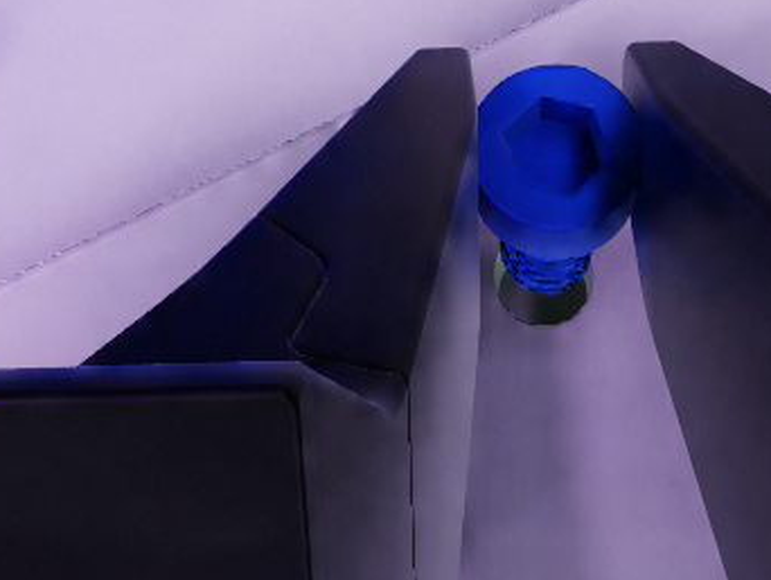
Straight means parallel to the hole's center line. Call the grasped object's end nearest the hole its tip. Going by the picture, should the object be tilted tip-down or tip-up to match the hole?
tip-up

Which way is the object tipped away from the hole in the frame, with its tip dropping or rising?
dropping

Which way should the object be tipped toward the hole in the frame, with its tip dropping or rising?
rising

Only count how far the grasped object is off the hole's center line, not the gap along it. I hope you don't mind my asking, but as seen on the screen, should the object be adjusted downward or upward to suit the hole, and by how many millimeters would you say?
Downward, 1.9 mm

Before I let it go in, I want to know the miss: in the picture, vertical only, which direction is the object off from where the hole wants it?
Up
